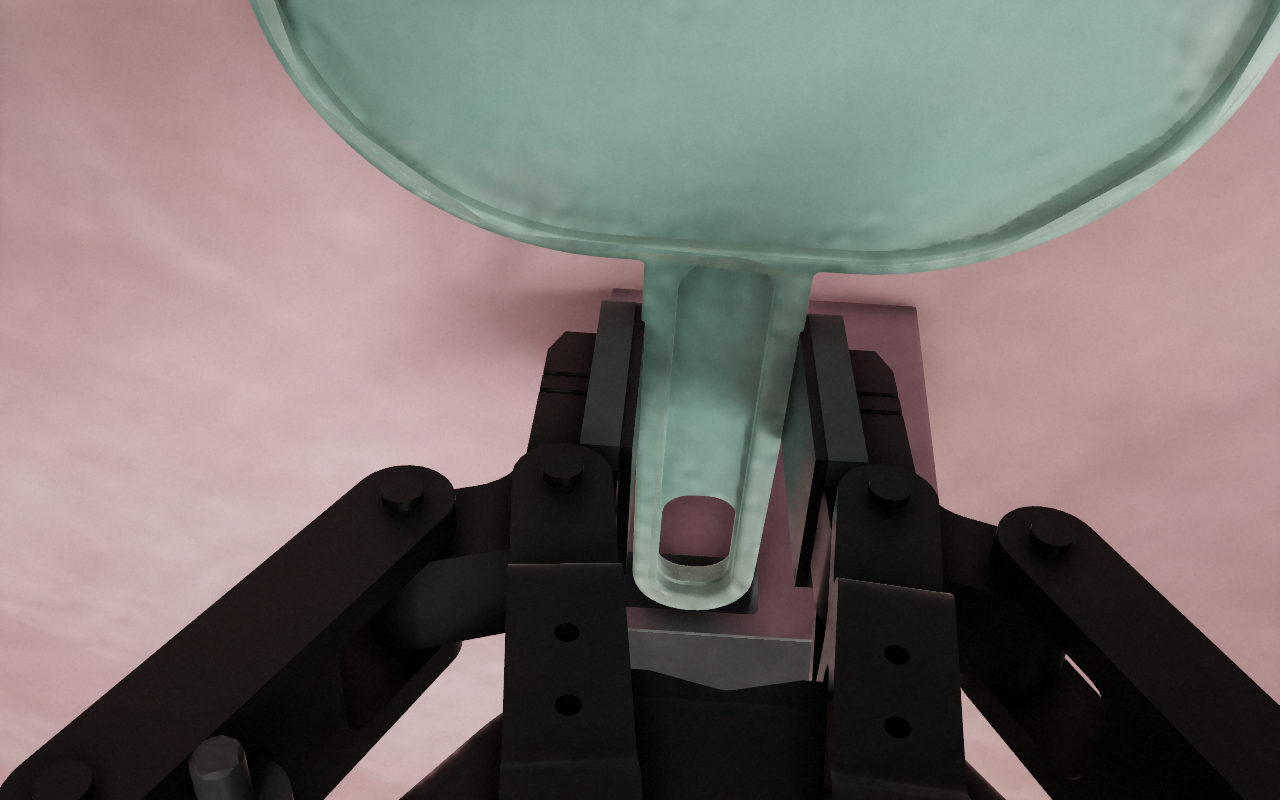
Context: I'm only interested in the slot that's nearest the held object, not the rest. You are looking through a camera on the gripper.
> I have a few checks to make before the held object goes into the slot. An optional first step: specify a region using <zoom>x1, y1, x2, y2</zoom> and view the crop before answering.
<zoom>440, 240, 970, 770</zoom>
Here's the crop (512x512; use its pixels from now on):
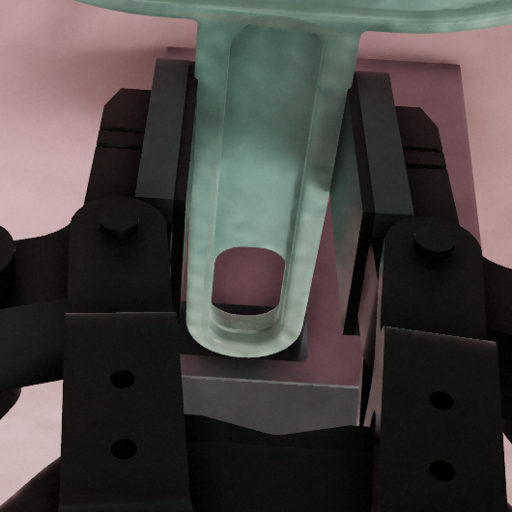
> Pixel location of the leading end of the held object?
(240, 343)
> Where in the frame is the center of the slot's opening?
(241, 331)
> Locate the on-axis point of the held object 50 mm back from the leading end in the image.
(262, 153)
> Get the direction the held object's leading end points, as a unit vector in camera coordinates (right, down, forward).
[-0.04, 0.72, 0.70]
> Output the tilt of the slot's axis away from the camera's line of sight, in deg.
31.1 degrees
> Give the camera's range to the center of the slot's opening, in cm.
23.9 cm
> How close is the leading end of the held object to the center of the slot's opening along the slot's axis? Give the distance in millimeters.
3.4 mm
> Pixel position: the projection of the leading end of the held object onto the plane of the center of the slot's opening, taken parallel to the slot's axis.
(239, 352)
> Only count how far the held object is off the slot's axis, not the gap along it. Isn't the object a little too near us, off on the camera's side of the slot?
Yes
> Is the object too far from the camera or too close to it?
Too close to the camera, by 4.7 mm.
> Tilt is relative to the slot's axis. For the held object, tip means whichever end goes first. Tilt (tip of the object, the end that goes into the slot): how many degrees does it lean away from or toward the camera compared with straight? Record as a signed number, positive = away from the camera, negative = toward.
-6.8°
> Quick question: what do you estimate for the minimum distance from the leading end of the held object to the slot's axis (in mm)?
4.7 mm
